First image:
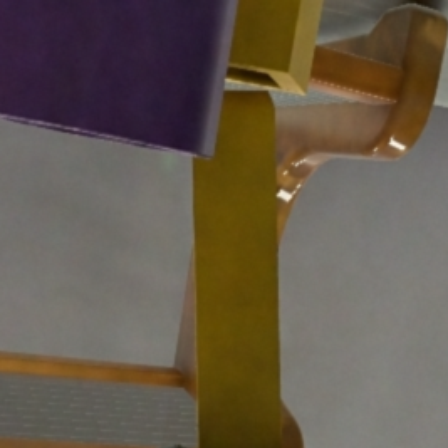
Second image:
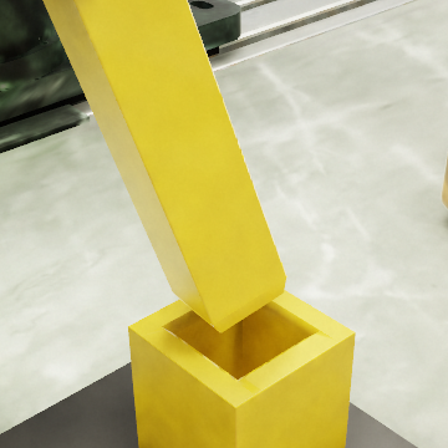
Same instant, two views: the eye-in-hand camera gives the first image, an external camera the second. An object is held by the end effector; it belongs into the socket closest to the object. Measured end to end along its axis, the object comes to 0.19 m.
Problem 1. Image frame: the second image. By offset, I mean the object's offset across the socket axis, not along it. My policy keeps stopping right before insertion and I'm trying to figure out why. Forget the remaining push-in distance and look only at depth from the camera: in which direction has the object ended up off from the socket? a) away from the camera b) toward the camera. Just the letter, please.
a
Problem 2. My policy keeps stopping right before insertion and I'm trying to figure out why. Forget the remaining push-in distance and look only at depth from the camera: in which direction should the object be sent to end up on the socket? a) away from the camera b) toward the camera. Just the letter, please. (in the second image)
b
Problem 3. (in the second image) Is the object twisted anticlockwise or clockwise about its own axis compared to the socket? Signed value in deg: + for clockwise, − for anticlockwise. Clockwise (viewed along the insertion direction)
11
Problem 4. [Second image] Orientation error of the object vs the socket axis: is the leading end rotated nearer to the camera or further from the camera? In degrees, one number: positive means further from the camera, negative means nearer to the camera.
-1
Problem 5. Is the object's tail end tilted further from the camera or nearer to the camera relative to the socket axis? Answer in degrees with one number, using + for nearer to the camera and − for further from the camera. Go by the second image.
-1
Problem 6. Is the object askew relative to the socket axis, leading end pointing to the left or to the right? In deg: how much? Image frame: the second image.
right, 18°
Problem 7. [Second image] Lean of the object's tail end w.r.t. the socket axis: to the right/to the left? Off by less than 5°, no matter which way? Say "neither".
left
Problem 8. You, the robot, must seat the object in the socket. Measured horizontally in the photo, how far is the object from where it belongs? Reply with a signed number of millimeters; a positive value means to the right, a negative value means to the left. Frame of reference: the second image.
-0.9 mm
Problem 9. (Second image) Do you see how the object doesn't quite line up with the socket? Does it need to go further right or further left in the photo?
It needs to go further right.
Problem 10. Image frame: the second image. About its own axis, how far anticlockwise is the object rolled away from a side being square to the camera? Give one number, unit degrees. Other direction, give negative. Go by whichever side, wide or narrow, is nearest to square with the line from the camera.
19
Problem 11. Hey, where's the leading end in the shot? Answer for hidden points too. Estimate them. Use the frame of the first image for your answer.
(232, 101)
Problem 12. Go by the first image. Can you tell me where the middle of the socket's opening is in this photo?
(224, 72)
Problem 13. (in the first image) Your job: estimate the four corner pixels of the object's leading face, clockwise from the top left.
(193, 87), (271, 88), (267, 114), (195, 113)
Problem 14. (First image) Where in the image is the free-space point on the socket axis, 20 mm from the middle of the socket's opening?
(206, 189)
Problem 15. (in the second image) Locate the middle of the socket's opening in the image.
(240, 328)
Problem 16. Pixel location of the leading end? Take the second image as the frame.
(234, 299)
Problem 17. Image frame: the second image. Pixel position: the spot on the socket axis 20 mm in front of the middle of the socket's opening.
(239, 222)
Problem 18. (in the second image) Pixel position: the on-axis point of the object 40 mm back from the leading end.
(142, 73)
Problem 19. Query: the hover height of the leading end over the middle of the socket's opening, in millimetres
4.5 mm
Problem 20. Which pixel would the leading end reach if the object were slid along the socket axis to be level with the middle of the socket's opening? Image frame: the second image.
(234, 321)
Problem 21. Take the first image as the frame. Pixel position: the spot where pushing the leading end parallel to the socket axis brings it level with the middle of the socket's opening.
(236, 74)
